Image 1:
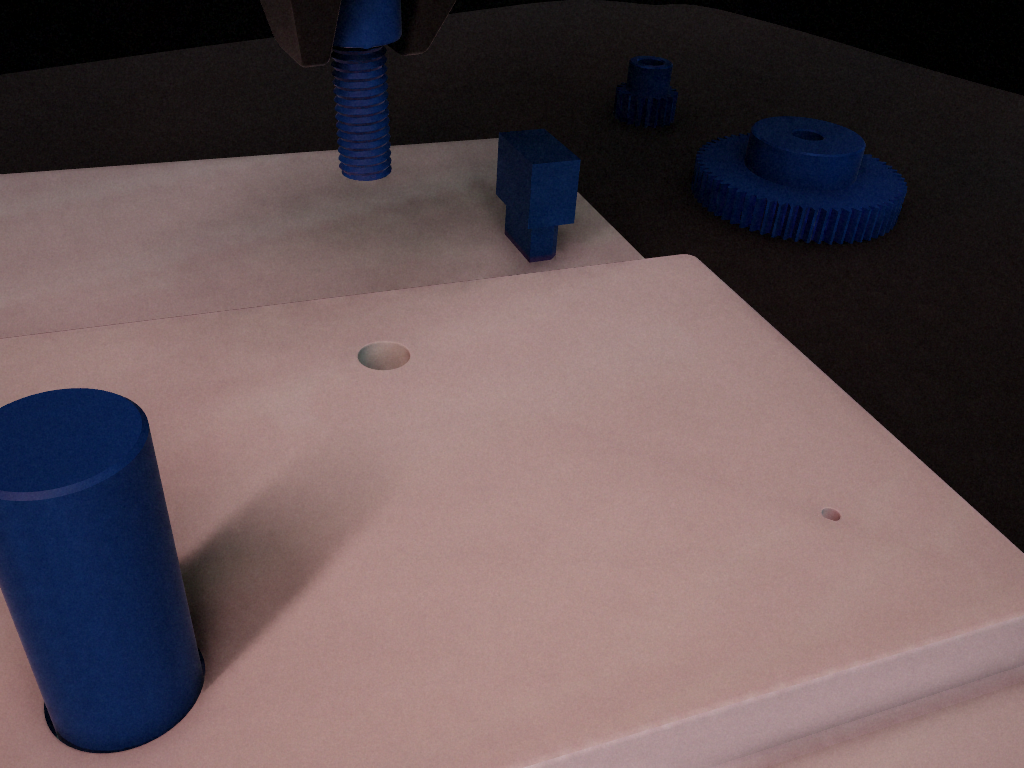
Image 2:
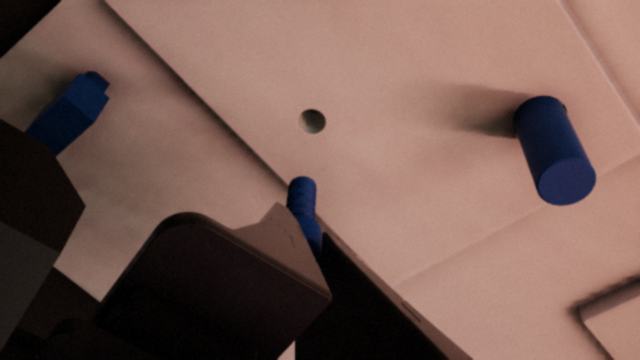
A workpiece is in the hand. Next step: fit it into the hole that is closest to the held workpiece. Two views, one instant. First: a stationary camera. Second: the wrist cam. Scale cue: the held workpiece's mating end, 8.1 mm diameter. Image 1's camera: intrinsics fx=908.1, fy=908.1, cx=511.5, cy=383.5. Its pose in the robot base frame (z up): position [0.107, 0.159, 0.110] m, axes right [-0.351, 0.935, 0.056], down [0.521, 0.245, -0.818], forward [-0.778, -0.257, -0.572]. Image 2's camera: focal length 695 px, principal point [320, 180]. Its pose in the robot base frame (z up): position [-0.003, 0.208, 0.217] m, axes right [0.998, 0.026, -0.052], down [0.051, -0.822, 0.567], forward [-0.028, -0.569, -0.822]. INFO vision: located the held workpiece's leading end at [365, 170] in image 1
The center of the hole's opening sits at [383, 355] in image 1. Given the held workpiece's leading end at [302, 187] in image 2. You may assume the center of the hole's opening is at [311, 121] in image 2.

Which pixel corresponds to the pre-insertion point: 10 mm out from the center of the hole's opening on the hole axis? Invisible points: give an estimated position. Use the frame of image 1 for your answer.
[382, 306]

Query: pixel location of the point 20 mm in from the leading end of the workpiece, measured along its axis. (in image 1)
[357, 38]

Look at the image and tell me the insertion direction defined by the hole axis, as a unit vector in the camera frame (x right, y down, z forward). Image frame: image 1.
[-0.06, 0.82, 0.57]

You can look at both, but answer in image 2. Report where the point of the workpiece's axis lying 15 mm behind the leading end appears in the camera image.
[299, 220]

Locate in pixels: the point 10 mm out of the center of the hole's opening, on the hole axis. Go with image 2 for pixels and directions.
[309, 137]

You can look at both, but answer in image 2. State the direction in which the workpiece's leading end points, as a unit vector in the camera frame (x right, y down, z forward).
[0.04, -0.58, 0.81]

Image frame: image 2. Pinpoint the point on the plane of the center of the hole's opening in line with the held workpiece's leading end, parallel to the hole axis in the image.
[310, 128]

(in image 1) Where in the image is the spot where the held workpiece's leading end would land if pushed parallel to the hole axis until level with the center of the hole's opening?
[372, 350]

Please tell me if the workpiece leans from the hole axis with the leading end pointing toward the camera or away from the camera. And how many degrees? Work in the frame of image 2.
Toward, 0.9 degrees

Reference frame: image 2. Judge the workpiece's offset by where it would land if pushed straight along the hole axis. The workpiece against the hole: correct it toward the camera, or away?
toward the camera

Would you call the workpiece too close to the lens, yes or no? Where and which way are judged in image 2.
No
